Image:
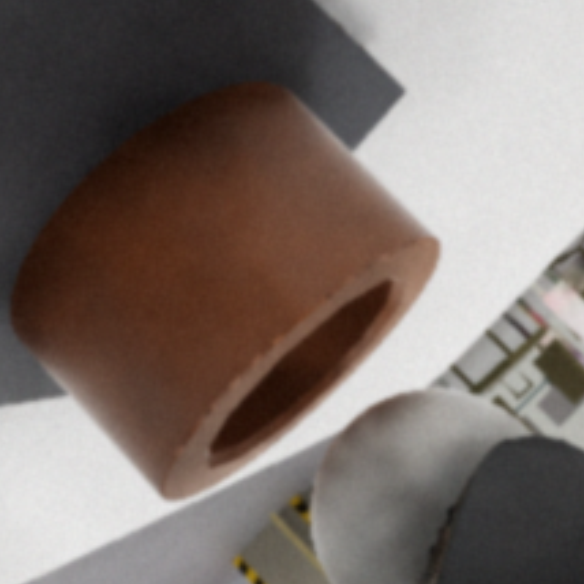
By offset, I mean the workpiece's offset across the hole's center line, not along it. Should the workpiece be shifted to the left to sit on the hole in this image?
No
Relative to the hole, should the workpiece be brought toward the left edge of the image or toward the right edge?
It should be brought toward the right edge.
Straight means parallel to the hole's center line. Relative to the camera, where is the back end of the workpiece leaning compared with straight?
Toward the camera
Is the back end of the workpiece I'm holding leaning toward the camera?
Yes.
